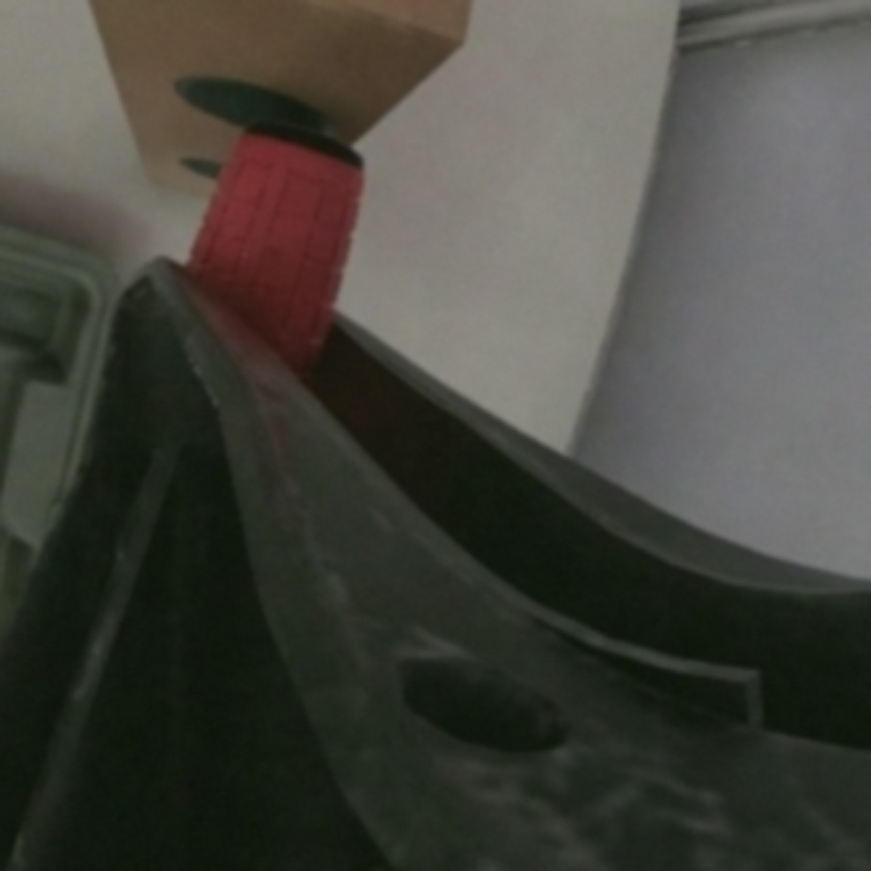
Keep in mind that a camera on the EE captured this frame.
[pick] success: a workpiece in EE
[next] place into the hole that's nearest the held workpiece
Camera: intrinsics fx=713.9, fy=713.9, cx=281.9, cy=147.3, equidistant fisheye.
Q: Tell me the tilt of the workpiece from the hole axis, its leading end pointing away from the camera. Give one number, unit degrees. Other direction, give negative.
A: -6.7
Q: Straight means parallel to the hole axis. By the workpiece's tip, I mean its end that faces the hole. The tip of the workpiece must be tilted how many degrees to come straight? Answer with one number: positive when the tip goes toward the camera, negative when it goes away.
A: -6.7°
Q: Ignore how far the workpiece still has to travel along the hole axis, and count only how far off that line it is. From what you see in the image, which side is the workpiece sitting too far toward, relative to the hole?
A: The right
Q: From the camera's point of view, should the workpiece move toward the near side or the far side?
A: Toward the far side.
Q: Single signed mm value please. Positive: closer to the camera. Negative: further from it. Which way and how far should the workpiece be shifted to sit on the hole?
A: -7
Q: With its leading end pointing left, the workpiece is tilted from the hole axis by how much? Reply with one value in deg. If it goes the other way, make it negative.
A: -2.5
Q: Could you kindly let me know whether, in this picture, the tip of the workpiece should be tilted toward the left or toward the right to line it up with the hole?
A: The tip should be tilted toward the left.
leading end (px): (309, 132)
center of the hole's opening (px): (254, 110)
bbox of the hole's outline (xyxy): [185, 81, 325, 136]
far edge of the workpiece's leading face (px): (305, 139)
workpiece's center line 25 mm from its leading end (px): (255, 300)
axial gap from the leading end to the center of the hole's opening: 3 mm
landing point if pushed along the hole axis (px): (314, 113)
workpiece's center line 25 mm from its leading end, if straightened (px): (263, 304)
